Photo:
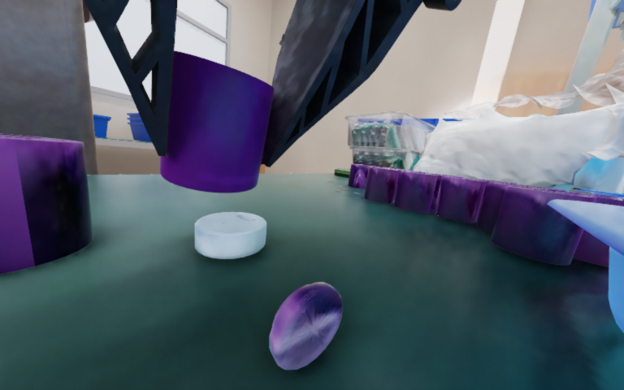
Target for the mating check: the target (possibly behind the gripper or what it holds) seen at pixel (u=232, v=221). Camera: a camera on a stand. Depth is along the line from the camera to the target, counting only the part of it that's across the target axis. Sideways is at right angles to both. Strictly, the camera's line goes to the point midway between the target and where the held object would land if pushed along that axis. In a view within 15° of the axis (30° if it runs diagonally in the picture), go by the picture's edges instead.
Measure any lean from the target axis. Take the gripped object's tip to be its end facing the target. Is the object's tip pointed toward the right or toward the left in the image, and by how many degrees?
Toward the left, 5°

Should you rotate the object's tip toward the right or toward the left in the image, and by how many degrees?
Toward the right, 5°

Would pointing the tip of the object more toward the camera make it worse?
No

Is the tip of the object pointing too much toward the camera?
No

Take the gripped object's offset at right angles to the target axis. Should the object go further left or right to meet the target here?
right

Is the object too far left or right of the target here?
left
